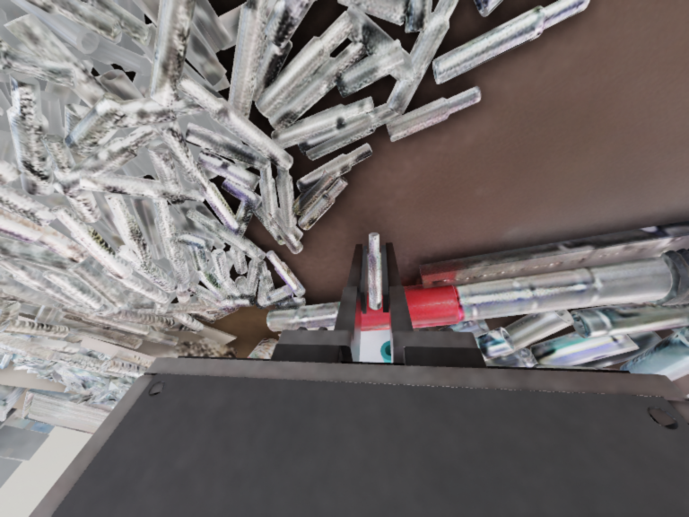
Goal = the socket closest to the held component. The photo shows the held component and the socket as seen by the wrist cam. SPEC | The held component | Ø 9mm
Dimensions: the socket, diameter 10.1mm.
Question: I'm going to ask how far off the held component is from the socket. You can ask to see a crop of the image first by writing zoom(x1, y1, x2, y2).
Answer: zoom(300, 250, 420, 370)
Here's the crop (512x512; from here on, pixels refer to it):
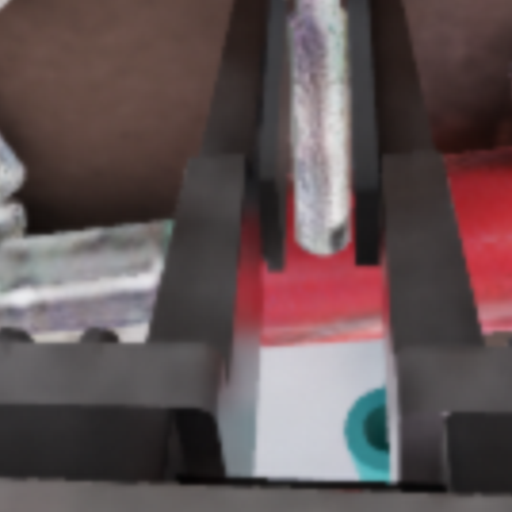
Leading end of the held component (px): [323, 238]
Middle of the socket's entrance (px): [388, 428]
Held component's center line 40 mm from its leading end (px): [318, 28]
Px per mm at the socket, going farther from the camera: 4.8
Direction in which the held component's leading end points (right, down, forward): [0.08, 0.86, 0.50]
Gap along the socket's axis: 58.4 mm
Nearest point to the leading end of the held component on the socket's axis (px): [335, 252]
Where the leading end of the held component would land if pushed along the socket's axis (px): [377, 414]

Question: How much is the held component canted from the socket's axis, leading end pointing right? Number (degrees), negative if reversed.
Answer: -12

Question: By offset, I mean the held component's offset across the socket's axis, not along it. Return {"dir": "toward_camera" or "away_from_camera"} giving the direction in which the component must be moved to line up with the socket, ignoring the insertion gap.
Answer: {"dir": "toward_camera"}

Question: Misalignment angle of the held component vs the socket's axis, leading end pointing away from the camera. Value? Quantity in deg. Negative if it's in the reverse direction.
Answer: -9

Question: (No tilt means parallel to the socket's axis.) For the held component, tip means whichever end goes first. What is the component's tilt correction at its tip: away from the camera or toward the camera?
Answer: The tip needs 9° away from the camera.

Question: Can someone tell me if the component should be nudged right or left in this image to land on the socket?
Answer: It should be nudged right.

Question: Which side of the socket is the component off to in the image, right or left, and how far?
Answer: Left, 1.3 mm
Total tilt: 15°
